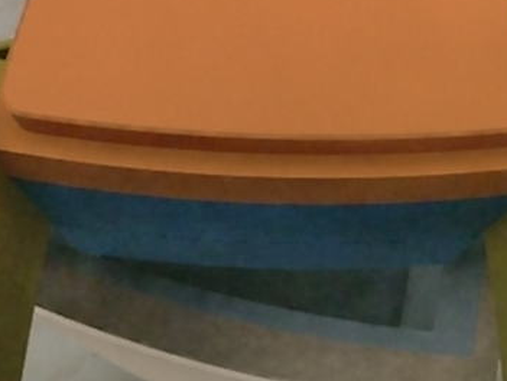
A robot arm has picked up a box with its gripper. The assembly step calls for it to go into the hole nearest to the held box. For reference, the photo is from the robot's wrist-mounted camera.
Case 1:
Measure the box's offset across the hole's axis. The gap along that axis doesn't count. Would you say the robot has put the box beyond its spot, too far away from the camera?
Yes
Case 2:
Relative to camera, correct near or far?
Near
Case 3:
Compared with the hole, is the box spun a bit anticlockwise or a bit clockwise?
anticlockwise
